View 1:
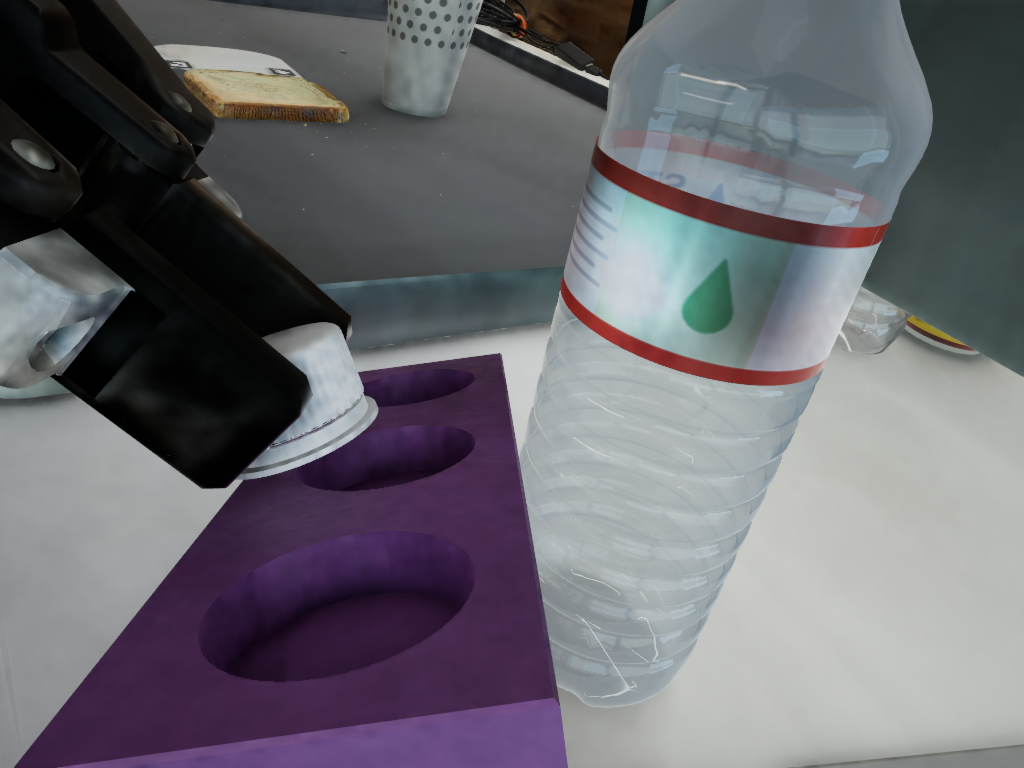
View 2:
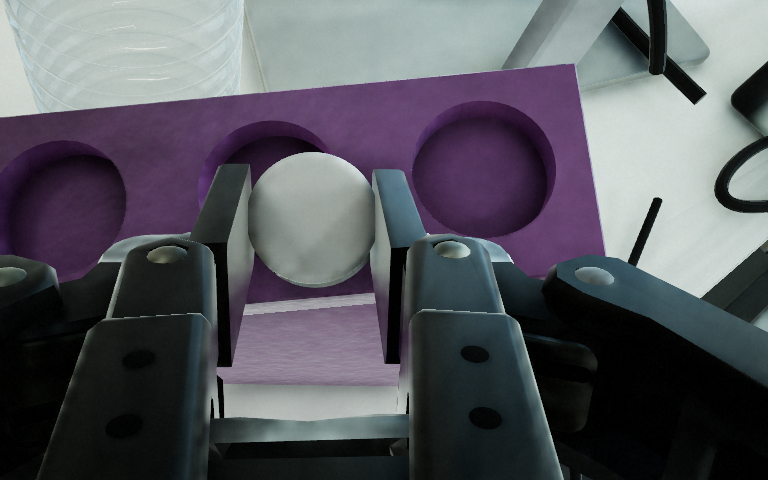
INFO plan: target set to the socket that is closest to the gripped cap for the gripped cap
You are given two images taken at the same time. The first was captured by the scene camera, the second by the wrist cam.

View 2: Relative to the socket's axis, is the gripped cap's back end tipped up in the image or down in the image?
down

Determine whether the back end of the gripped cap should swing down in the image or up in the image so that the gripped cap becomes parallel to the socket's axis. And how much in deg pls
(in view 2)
9° up

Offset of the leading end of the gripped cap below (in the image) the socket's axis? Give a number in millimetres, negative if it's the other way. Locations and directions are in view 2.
+10.7

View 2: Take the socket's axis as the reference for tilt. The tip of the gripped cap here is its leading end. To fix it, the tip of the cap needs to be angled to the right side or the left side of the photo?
It needs to be angled to the right side.

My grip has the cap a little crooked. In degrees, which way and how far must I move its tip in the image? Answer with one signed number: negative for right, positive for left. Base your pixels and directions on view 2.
-5°

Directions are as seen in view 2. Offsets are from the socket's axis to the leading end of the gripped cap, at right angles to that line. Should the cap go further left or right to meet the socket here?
left

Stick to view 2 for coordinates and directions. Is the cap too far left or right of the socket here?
right
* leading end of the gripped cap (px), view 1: [301, 439]
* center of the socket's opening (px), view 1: [387, 454]
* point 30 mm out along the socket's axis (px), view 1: [358, 294]
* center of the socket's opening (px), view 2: [268, 187]
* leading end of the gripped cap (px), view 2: [315, 223]
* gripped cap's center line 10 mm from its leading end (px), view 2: [314, 219]
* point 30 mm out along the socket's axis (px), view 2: [236, 140]
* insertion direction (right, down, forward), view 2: [0.03, 0.21, 0.98]
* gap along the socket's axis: 8.5 mm
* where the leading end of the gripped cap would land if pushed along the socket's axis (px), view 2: [320, 232]
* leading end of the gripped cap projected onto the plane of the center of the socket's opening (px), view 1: [311, 486]

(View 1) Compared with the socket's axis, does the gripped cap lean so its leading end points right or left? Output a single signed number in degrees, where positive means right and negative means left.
+11

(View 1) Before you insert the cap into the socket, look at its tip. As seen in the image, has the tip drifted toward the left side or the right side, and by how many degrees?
The right side, 11 degrees
